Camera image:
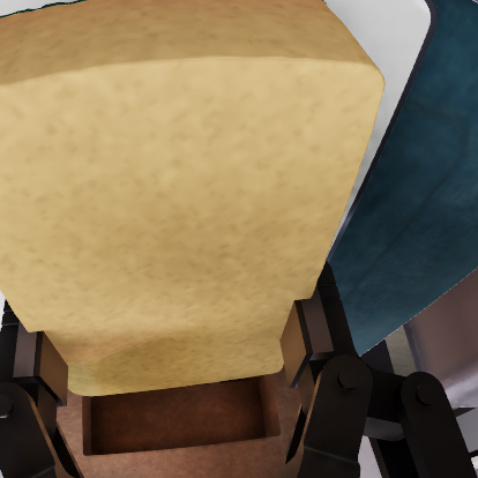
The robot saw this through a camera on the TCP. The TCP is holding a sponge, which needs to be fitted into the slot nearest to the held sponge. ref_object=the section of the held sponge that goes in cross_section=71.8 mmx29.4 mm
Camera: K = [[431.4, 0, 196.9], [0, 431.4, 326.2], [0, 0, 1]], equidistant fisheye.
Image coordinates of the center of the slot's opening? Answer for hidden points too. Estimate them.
(180, 406)
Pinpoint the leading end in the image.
(176, 347)
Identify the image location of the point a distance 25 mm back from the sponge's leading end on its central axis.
(172, 312)
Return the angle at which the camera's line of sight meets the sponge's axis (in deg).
25
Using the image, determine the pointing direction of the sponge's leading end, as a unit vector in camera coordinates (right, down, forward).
[0.00, 0.46, 0.89]
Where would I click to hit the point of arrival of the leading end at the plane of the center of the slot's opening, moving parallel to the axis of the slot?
(174, 366)
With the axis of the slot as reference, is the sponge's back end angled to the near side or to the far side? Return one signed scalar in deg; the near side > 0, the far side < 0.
1
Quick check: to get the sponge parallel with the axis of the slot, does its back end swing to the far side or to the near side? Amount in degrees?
1° to the far side
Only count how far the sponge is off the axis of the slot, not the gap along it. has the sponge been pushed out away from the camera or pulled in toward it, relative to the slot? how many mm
pushed out away from the camera, 15.8 mm
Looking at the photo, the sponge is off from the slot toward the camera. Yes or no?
No
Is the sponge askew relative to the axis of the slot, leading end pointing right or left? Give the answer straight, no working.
right
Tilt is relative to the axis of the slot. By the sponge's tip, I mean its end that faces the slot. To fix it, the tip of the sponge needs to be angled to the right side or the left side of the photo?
It needs to be angled to the left side.
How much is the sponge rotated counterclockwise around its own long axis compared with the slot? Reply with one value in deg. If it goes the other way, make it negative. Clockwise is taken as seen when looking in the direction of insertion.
0
